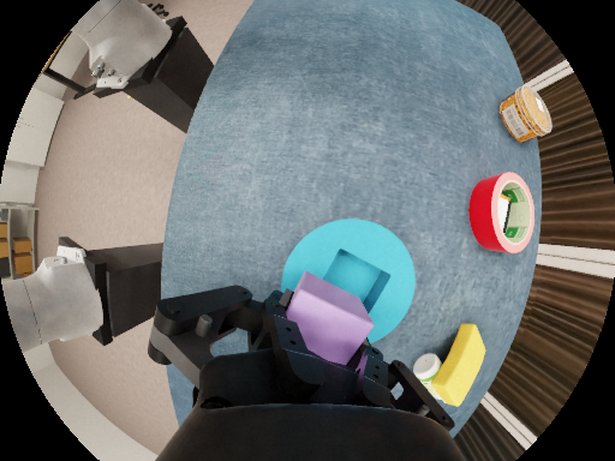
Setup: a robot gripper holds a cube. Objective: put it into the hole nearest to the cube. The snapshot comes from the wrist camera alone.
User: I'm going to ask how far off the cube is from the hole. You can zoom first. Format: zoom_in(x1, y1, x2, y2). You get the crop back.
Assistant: zoom_in(230, 230, 440, 440)
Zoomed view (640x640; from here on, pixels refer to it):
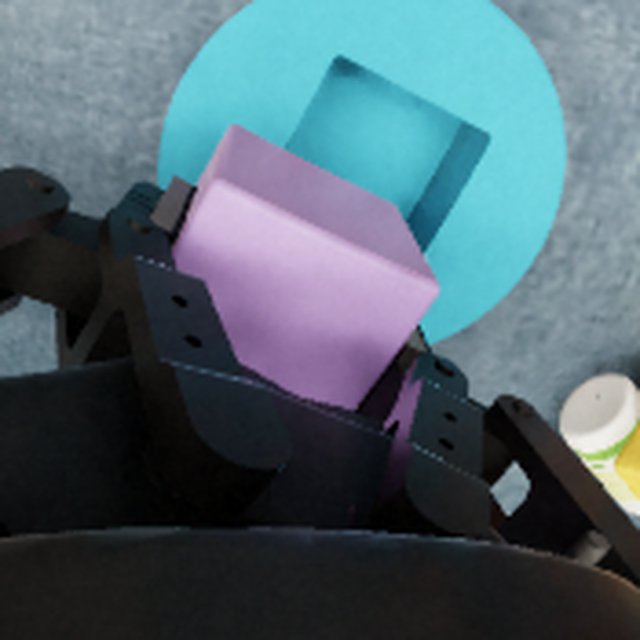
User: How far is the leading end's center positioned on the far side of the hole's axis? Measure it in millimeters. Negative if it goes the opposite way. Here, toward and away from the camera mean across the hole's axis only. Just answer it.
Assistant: 5.1
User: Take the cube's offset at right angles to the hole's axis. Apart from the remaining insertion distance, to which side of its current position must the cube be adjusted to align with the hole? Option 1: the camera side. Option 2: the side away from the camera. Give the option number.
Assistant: 1
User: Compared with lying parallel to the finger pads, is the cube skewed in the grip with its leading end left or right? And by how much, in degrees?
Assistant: 0 degrees
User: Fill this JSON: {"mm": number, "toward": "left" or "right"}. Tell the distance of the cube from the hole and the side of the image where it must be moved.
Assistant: {"mm": 31.8, "toward": "right"}
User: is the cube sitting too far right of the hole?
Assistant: no
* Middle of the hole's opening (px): [370, 180]
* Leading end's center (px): [269, 245]
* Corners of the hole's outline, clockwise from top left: [336, 52], [494, 135], [399, 293], [243, 219]
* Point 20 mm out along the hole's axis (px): [381, 201]
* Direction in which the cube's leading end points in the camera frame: [0.05, -0.02, 1.00]
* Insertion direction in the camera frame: [0.06, -0.02, 1.00]
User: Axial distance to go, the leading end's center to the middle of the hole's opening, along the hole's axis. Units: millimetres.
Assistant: Unclear at this size: about 16 to 36 mm. A closer look would settle it.
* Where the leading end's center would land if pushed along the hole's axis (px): [269, 218]
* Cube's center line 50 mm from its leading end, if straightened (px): [266, 339]
